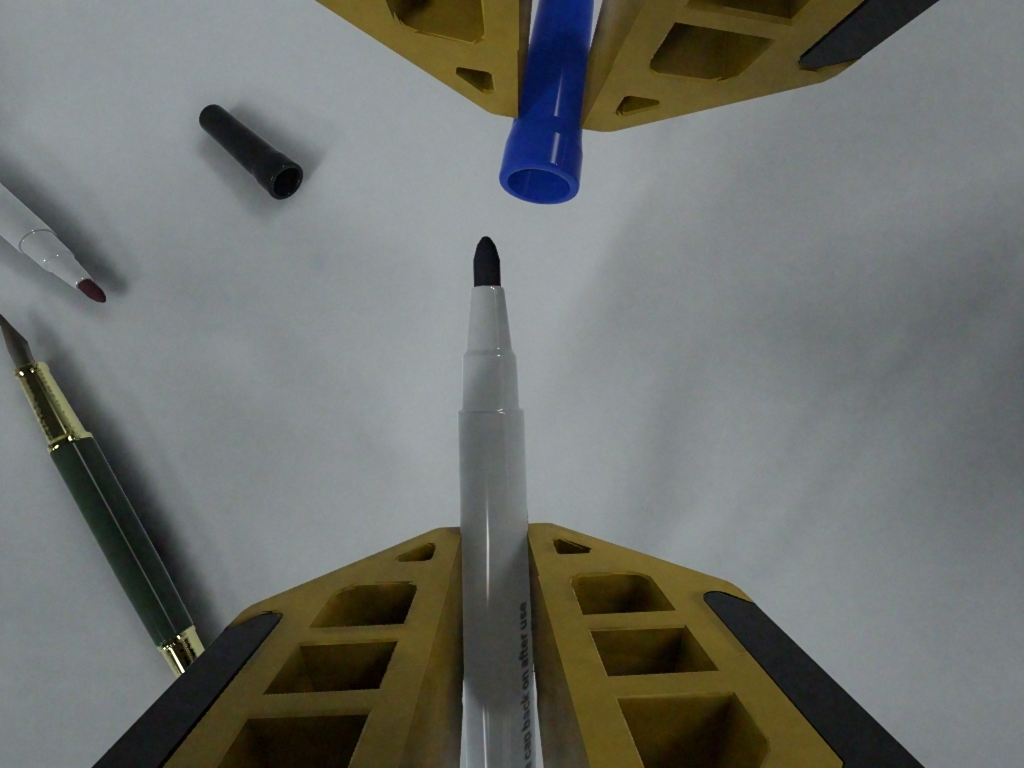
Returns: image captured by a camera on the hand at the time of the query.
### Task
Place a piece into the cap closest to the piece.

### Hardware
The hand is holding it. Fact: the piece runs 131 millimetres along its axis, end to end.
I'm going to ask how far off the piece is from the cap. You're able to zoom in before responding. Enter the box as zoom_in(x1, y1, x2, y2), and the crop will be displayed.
zoom_in(310, 70, 630, 390)
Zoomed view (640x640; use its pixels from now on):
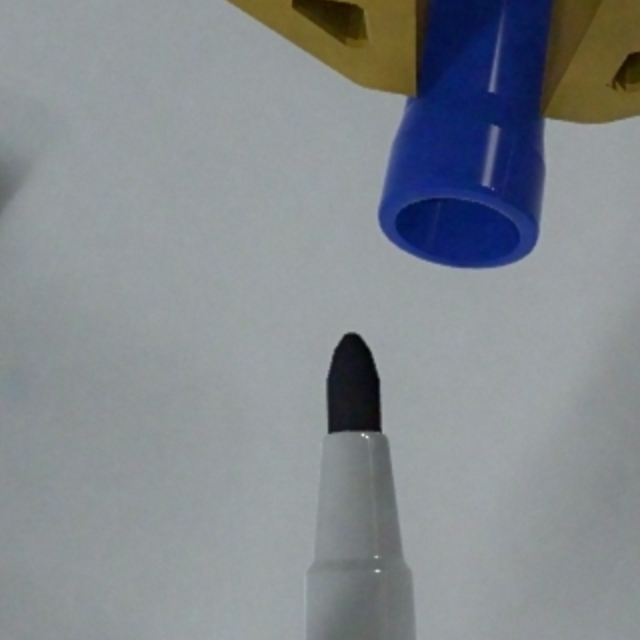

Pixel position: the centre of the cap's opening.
(457, 232)

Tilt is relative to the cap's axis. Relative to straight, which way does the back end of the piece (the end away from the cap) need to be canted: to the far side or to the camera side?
Camera side

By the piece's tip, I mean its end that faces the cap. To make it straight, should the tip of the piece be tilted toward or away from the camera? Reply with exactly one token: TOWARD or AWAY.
AWAY

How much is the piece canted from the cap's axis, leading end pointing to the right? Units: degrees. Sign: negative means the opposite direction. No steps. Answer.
-10.6

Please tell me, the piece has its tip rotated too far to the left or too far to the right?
Too far to the left.

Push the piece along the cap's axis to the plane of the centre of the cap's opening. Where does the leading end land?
(370, 216)

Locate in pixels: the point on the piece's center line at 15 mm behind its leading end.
(357, 512)

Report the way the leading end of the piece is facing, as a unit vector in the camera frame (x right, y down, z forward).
[-0.03, -1.00, -0.04]

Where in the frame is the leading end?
(351, 333)

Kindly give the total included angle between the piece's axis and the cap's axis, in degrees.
12.7
